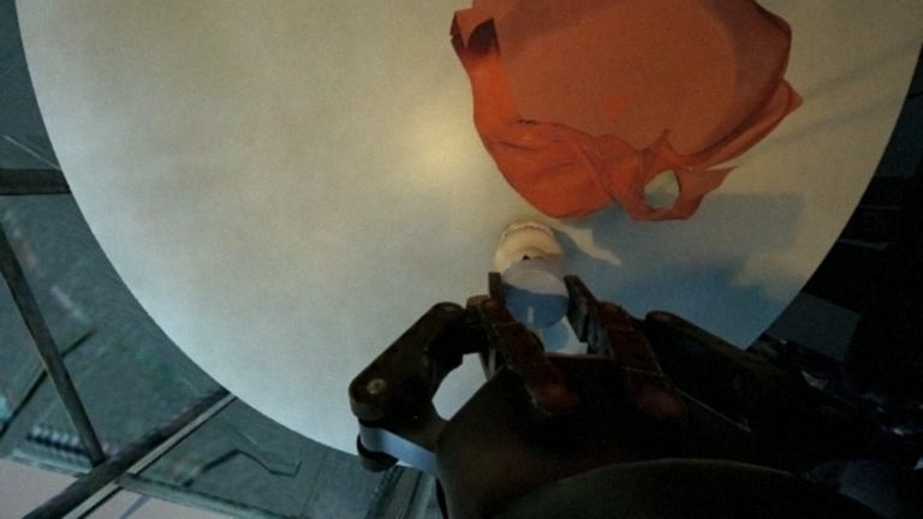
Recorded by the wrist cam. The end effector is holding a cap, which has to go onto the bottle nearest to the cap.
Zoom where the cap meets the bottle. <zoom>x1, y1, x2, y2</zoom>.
<zoom>460, 230, 590, 360</zoom>
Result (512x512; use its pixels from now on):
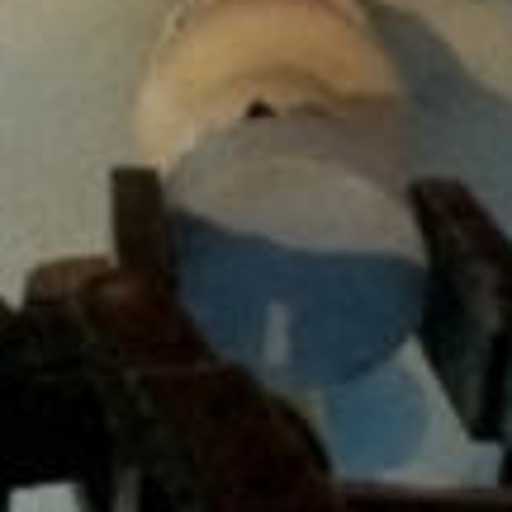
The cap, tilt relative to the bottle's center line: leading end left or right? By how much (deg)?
1° left
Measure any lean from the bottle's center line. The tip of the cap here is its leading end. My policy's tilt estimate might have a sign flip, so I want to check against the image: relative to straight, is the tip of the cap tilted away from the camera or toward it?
The tip is tilted toward the camera.
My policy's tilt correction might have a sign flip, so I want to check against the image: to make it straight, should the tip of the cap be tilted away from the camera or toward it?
The tip should be tilted away from the camera.
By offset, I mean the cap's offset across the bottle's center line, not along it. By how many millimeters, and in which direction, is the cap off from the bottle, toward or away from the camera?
2.4 mm toward the camera
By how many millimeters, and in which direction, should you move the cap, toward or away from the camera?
2.4 mm away from the camera
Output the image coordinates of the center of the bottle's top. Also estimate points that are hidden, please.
(273,174)
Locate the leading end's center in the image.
(279,229)
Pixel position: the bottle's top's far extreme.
(281,252)
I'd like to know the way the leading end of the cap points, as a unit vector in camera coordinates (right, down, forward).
[0.16, -0.41, 0.90]
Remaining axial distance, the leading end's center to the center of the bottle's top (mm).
Can't tell exactly from this far: about 29 to 51 mm. A closer look would help.
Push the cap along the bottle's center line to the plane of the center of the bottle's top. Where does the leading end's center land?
(273,162)
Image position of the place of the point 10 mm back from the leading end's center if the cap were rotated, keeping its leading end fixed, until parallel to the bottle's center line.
(282,254)
